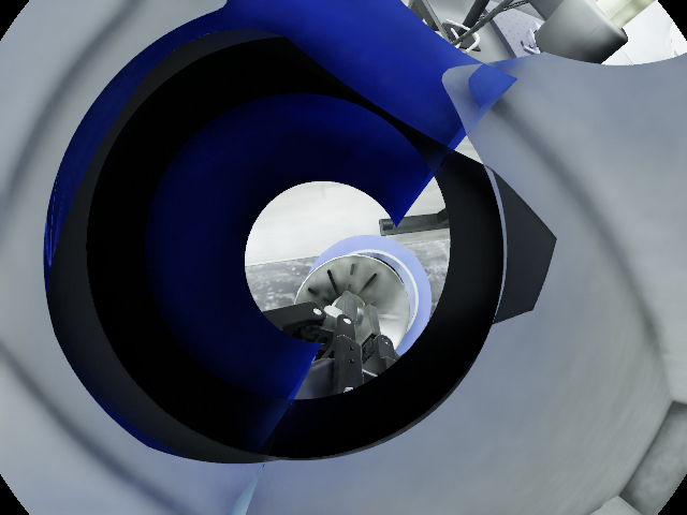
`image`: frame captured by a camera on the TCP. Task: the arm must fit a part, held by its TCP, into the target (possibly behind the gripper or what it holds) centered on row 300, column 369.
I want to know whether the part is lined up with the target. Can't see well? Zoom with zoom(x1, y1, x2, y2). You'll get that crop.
zoom(200, 190, 430, 420)
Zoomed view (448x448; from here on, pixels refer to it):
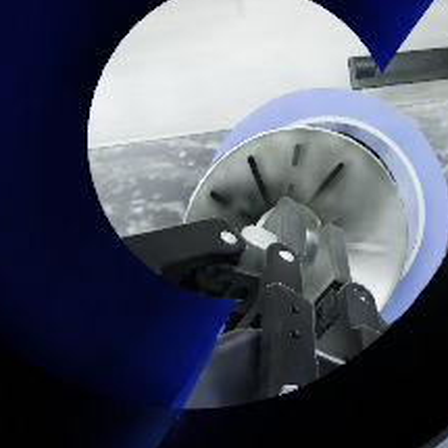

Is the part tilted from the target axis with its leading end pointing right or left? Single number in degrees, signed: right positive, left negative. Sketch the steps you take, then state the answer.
Leading end at (288, 238)
10 mm back along its center line: (295, 243)
If it were straight, that would be at (291, 241)
The difference has a component of 4.2 px right
At about 2.73 px/mm, that's 4.2 / 2.73 = 1.5 mm
Its tail end leans asin(1.5 / 10) = 9° that way, so its leading end points left
Answer: -9

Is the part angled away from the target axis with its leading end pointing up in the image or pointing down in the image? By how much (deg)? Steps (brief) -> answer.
Leading end at (288, 238)
10 mm back along its center line: (295, 243)
If it were straight, that would be at (291, 241)
The difference has a component of 2.3 px down in the image
At about 2.73 px/mm, that's 2.3 / 2.73 = 0.8 mm
Its tail end leans asin(0.8 / 10) = 5° that way, so its leading end points up in the image
Answer: up, 5°

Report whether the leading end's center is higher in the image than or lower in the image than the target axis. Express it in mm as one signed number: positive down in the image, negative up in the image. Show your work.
Leading end at (288, 238), target at (330, 216)
Gap along the axis ≈ 9.5 mm
Pushed straight in, it lands at (286, 236)
Its miss has a component of 20.2 px down in the image
Scale that way ≈ 2.49 px/mm
Offset = 20.2 / 2.49 = 8.1 mm
Answer: 8.1

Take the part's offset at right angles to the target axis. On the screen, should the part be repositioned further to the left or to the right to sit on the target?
It should be repositioned further to the right.

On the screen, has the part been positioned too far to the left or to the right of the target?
It has been positioned too far to the left.
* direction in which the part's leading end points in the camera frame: [-0.24, 0.03, 0.97]
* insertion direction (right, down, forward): [-0.09, 0.11, 0.99]
